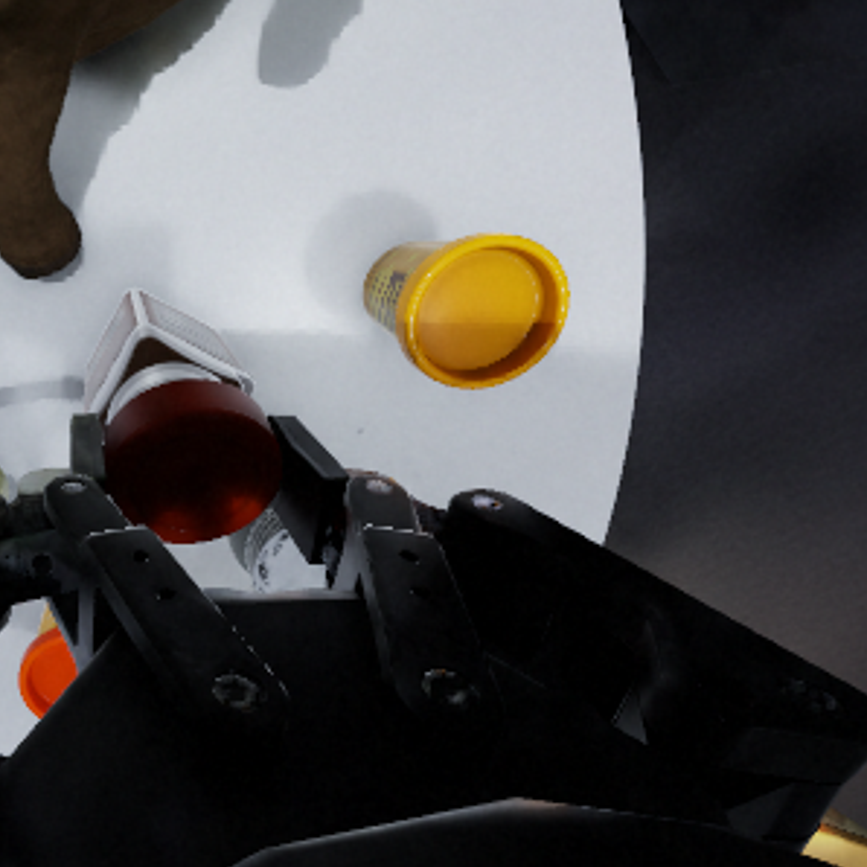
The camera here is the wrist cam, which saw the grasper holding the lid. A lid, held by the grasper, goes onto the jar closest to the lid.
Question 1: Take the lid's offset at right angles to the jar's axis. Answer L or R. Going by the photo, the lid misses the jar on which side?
R
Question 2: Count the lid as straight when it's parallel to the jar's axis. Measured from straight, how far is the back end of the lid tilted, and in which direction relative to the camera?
16°, away from the camera
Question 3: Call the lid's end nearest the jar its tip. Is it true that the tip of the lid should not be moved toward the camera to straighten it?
Yes
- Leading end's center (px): [184, 449]
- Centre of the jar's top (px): [177, 444]
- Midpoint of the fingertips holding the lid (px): [178, 442]
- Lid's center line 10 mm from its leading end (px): [190, 474]
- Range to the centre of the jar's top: 17.8 cm
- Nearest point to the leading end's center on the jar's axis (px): [180, 456]
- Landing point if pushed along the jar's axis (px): [180, 438]
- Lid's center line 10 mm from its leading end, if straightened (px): [189, 465]
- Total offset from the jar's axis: 2 mm
